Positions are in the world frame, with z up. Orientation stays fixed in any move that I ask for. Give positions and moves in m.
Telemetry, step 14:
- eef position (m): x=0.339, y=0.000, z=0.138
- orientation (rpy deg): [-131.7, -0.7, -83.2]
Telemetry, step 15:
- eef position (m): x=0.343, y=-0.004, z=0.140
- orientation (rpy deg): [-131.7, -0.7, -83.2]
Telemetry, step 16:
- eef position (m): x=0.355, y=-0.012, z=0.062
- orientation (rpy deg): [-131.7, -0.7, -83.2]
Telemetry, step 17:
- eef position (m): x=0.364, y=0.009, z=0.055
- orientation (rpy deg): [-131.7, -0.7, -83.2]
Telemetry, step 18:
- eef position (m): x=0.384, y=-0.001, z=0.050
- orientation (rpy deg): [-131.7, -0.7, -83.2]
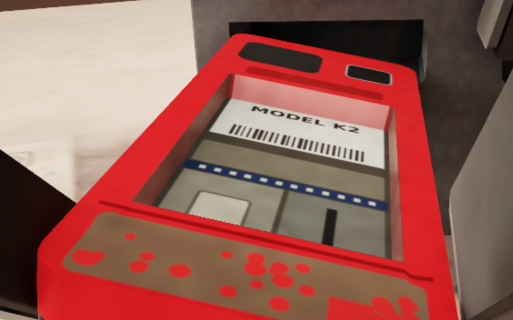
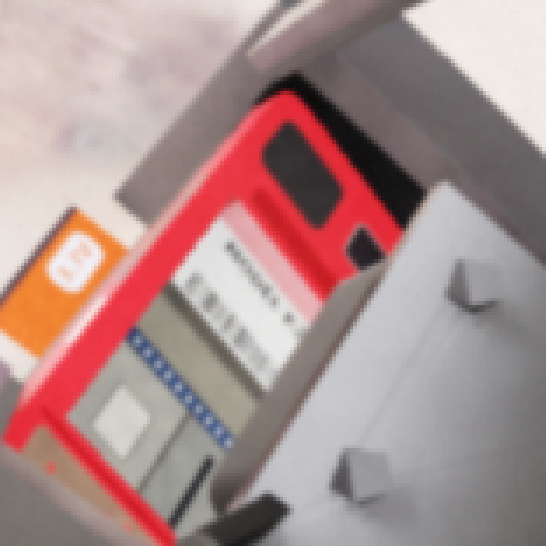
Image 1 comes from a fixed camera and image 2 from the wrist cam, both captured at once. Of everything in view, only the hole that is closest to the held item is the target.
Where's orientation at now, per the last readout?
[-131.7, -0.7, -83.2]

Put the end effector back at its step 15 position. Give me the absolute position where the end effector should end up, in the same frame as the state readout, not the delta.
x=0.343, y=-0.004, z=0.140
